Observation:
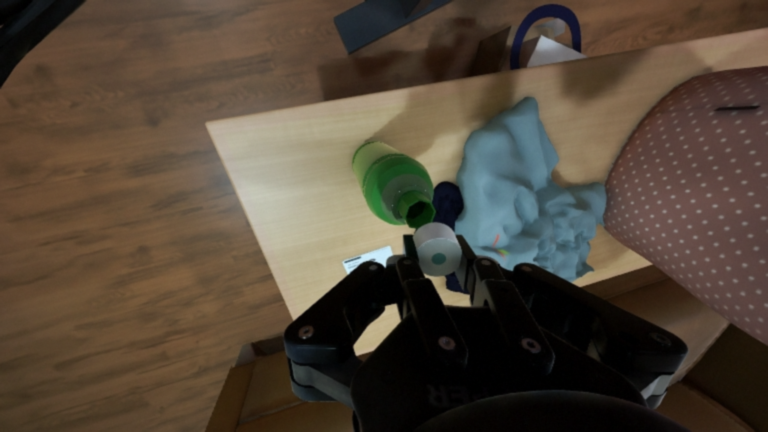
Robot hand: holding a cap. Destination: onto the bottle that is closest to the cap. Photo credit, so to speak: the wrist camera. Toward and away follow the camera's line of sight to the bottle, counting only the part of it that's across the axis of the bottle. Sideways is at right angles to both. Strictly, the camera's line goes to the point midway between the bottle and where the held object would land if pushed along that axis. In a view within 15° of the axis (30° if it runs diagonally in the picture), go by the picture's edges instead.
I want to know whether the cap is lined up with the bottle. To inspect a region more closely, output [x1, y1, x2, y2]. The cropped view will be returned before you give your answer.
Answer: [380, 190, 500, 310]
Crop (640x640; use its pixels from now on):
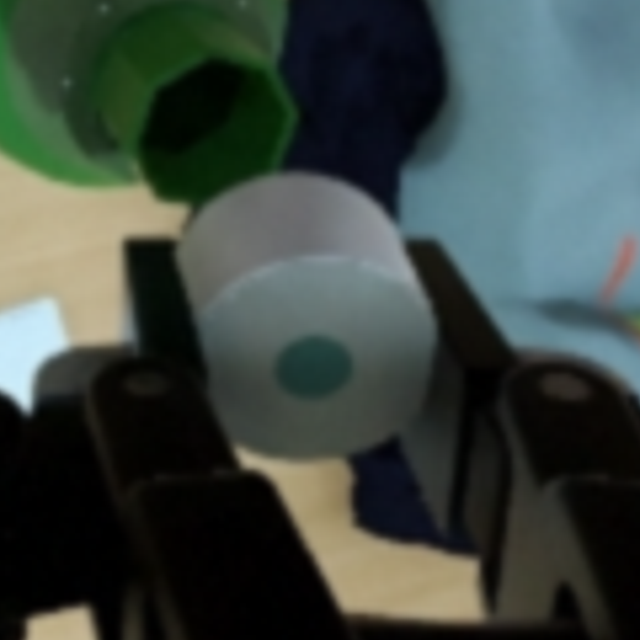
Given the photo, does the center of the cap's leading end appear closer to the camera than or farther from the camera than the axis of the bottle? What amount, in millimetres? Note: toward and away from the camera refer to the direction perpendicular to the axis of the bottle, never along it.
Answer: 14 mm farther
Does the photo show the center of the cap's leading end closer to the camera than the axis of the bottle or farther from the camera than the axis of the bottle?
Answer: Farther
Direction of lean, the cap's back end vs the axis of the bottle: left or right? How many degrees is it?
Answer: 13° left
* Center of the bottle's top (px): (213, 131)
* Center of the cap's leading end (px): (284, 270)
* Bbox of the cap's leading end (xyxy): [170, 170, 400, 361]
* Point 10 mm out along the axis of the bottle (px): (240, 160)
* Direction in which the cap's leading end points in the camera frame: [0.02, -0.46, 0.89]
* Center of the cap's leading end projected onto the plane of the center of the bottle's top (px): (241, 216)
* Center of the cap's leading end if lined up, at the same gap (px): (256, 179)
